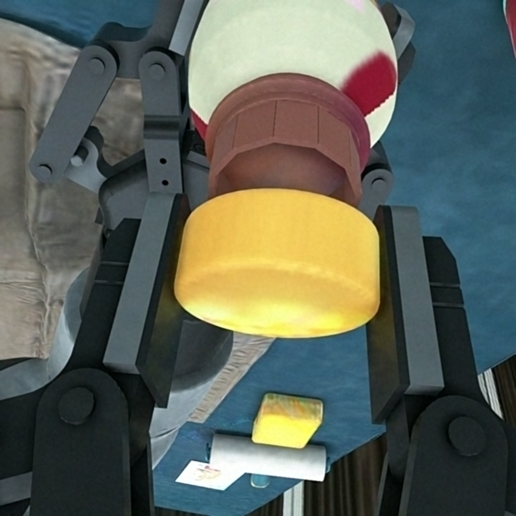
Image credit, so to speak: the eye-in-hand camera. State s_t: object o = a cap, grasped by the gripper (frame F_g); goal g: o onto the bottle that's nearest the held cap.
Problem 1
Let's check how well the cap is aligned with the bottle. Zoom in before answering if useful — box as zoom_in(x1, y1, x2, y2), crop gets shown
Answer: zoom_in(200, 30, 470, 300)
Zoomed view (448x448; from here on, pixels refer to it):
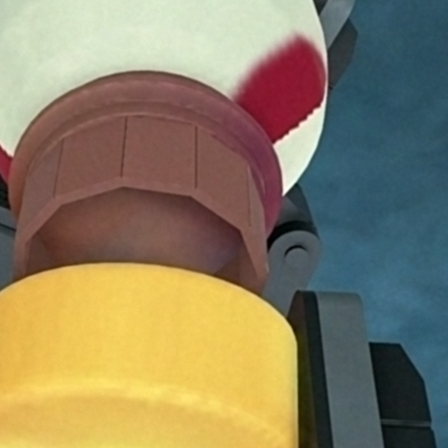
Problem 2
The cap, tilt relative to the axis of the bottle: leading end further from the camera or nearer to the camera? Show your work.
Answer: Leading end at [136, 338]
10 mm back along its center line: [131, 413]
If it were straight, that would be at [131, 403]
The difference has a component of 12.6 px further from the camera
At about 5.18 px/mm, that's 12.6 / 5.18 = 2.4 mm
Its tail end leans asin(2.4 / 10) = 14° that way, so its leading end points nearer to the camera
So: Nearer
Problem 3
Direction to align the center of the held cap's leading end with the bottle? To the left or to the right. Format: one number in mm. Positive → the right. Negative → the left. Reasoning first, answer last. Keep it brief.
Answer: Leading end at [136, 338], bottle at [137, 283]
Gap along the axis ≈ 9.7 mm
Pushed straight on, it lands at [141, 282]
Its miss has a component of 3.9 px to the right
Scale that way ≈ 7.72 px/mm
Offset = 3.9 / 7.72 = 0.5 mm
So: -0.5
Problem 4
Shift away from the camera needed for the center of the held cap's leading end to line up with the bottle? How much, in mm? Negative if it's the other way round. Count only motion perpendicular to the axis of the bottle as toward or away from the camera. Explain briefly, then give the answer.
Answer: Leading end at [136, 338], bottle at [137, 283]
Gap along the axis ≈ 9.7 mm
Pushed straight on, it lands at [141, 282]
Its miss has a component of 2.1 px nearer to the camera
Scale that way ≈ 5.55 px/mm
Offset = 2.1 / 5.55 = 0.4 mm
So: 0.4
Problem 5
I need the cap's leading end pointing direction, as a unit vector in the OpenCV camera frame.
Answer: [0.08, -0.91, 0.42]
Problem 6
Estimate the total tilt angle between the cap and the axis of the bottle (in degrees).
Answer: 14
